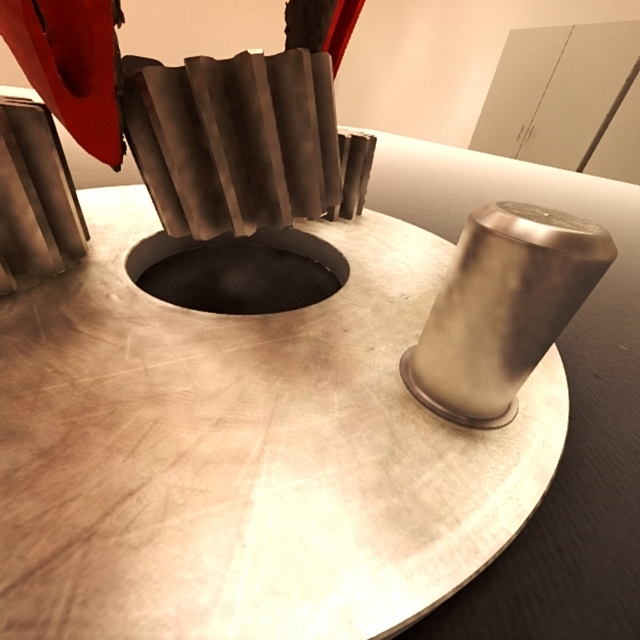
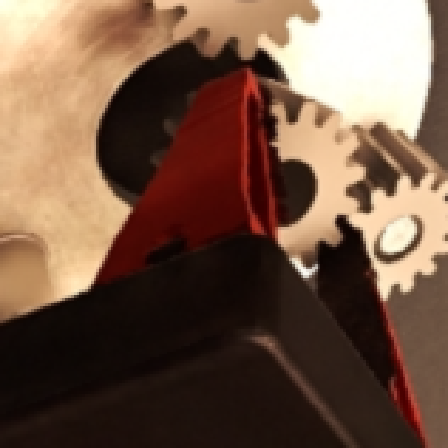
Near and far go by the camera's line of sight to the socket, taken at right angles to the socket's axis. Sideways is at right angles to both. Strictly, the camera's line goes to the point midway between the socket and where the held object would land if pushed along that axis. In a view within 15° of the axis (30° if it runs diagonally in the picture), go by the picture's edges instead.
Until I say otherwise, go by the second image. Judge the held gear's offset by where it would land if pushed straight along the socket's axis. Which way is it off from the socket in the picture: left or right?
Right
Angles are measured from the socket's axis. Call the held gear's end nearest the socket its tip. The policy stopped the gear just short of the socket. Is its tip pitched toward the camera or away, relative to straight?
Its tip is pitched away from the camera.
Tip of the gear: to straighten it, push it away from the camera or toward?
Toward
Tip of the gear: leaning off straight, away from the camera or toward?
Away
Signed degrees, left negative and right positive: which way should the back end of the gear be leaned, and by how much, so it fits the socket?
-11°
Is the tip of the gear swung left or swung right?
It's swung left.
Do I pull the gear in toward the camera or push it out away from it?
Pull it in toward the camera, 5.0 mm.
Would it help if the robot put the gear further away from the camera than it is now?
No
